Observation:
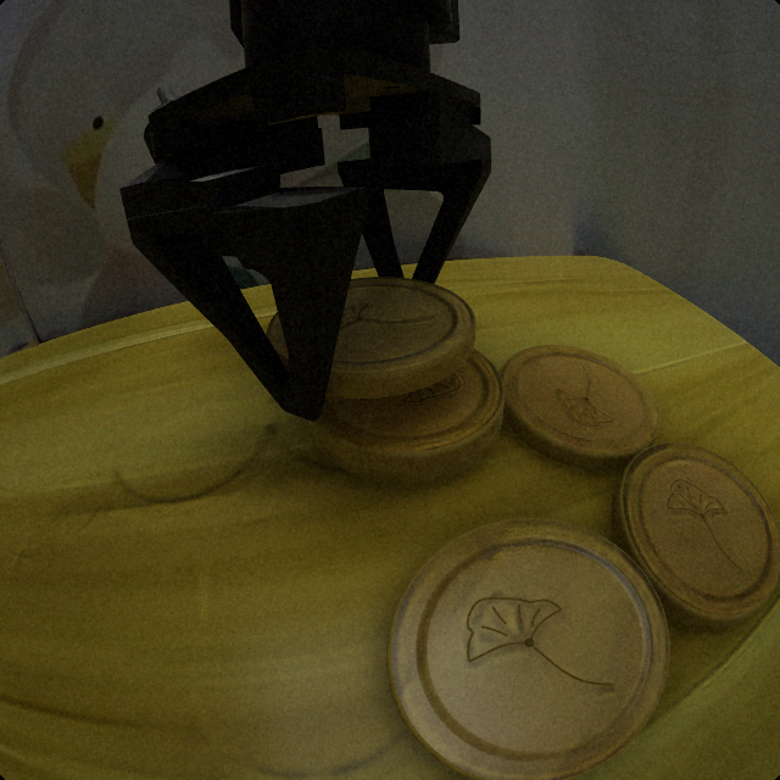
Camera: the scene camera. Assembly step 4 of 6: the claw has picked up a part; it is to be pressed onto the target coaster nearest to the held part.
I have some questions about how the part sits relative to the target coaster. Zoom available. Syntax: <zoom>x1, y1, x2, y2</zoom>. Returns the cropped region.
<zoom>110, 150, 550, 590</zoom>
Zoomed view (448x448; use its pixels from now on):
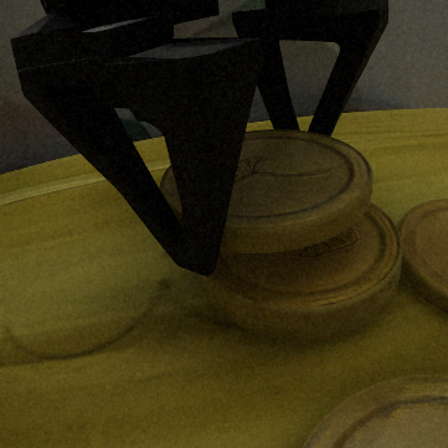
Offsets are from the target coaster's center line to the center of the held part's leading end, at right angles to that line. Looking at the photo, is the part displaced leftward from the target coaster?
Yes
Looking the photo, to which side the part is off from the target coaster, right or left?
Left
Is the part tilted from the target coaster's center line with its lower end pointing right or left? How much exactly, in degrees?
Right, 0.9 deg
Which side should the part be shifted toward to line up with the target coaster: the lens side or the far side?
the lens side
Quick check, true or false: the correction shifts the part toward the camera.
True
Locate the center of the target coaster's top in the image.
[300, 233]
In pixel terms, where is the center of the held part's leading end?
[266, 188]
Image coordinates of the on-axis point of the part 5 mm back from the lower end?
[265, 176]
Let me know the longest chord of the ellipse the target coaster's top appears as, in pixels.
205 px
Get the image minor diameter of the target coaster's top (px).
127 px
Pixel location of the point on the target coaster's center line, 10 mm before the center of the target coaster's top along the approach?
[300, 211]
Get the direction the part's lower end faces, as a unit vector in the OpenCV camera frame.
[0.04, 0.78, 0.62]
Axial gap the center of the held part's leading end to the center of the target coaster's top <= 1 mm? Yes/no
No
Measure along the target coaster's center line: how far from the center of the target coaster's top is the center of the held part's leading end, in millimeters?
15 mm
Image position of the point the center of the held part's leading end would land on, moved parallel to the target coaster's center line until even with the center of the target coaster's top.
[268, 220]
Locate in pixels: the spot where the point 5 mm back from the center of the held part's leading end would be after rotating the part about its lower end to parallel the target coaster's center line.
[265, 176]
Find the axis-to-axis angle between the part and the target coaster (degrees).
0.9 deg
